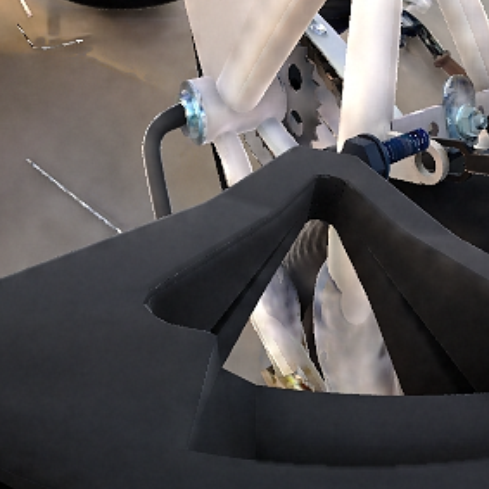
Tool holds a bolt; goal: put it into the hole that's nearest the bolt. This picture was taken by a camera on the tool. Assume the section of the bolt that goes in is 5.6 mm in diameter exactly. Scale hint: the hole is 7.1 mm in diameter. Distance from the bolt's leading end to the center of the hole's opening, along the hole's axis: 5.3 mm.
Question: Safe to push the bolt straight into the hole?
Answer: Not yet. Shift the bolt 6.1 mm toward the bottom of the picture and 6.7 mm to the far side. Then slide it straight in.
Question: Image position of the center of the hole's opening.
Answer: x=425, y=163
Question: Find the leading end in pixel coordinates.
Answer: x=420, y=139
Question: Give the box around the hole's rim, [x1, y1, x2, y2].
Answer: [414, 150, 435, 176]
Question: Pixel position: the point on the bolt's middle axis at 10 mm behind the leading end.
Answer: x=393, y=150
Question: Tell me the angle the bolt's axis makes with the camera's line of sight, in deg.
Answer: 43°
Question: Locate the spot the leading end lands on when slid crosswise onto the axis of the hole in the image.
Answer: x=412, y=169
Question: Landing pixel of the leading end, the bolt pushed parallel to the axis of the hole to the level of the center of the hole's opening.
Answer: x=433, y=134
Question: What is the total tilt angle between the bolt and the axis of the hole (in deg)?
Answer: 1°
